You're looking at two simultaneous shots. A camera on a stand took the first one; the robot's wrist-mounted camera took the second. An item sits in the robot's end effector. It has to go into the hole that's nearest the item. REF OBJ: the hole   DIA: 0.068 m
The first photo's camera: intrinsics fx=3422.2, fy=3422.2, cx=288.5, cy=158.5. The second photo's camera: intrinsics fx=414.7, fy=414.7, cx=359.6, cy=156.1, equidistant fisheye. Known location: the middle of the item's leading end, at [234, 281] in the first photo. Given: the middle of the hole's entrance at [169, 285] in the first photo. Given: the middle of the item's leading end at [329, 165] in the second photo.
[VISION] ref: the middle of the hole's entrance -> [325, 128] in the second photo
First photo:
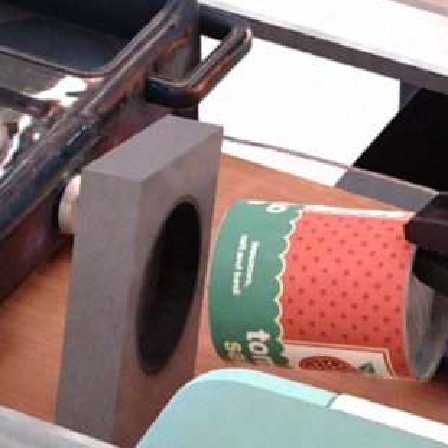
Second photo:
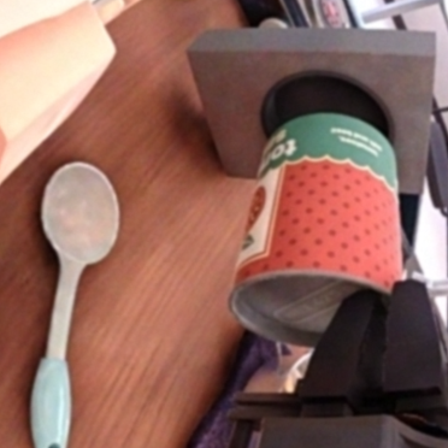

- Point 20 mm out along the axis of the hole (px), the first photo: [216, 295]
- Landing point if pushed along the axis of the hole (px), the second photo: [338, 131]
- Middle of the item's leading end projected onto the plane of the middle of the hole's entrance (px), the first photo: [172, 267]
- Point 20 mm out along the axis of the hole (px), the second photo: [317, 154]
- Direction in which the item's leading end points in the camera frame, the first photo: [-0.95, -0.07, 0.31]
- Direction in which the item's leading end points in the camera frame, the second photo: [0.01, -0.68, 0.73]
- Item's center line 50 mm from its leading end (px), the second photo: [321, 249]
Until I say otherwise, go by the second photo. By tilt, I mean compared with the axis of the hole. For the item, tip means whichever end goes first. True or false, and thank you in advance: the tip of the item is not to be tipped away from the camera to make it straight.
True
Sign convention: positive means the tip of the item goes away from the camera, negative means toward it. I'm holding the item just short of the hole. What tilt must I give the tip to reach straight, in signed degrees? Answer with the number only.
-3
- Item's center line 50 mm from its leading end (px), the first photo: [354, 291]
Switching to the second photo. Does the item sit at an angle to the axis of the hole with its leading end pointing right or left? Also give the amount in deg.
Left, 7 degrees
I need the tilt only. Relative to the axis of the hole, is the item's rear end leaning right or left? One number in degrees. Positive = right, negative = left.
7
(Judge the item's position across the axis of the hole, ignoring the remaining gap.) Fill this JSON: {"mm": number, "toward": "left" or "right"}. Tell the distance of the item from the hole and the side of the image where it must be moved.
{"mm": 7.1, "toward": "left"}
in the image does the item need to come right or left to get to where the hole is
left
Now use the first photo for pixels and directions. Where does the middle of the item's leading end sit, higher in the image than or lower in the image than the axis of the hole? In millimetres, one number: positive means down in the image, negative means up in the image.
-7.1
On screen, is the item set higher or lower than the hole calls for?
higher
